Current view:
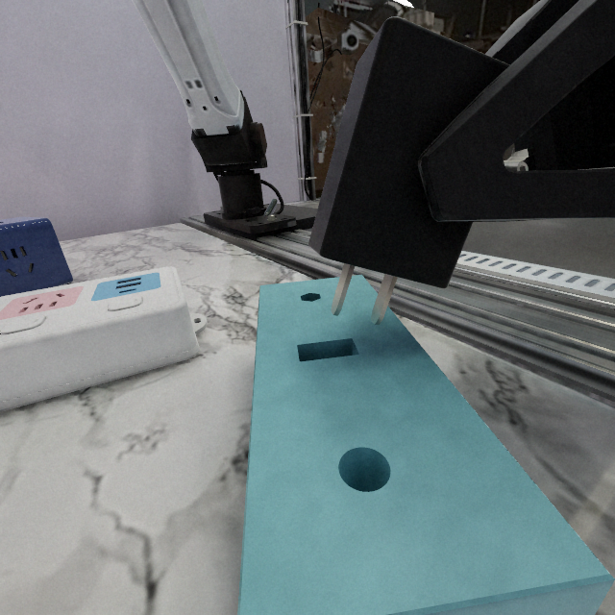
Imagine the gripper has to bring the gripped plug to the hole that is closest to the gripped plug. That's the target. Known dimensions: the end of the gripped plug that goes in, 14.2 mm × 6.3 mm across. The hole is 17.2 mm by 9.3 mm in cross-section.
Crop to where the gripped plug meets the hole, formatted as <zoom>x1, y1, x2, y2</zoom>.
<zoom>190, 110, 530, 450</zoom>
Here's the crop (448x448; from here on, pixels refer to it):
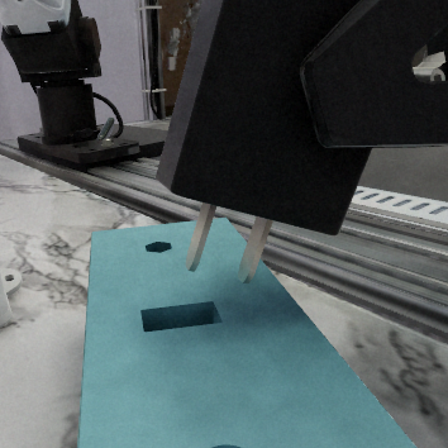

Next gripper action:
Swing the gripped plug's tail end 18.6° left and 10.9° closer to the camera, pivoting on its bottom. Shift the gripped plug 8.4 mm left and 3.1 mm closer to the camera. Then slide it straight in.

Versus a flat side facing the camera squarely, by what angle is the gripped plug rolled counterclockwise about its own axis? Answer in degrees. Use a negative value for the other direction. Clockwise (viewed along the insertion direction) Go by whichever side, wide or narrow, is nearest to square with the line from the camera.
20.7
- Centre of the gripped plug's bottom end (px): (216, 275)
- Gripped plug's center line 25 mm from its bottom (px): (252, 163)
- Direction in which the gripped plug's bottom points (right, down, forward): [-0.26, 0.93, 0.26]
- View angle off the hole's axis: 57.8°
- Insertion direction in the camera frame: [0.07, 0.91, 0.42]
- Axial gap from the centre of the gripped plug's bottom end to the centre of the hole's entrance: 8.3 mm
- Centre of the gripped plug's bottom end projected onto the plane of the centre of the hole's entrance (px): (217, 307)
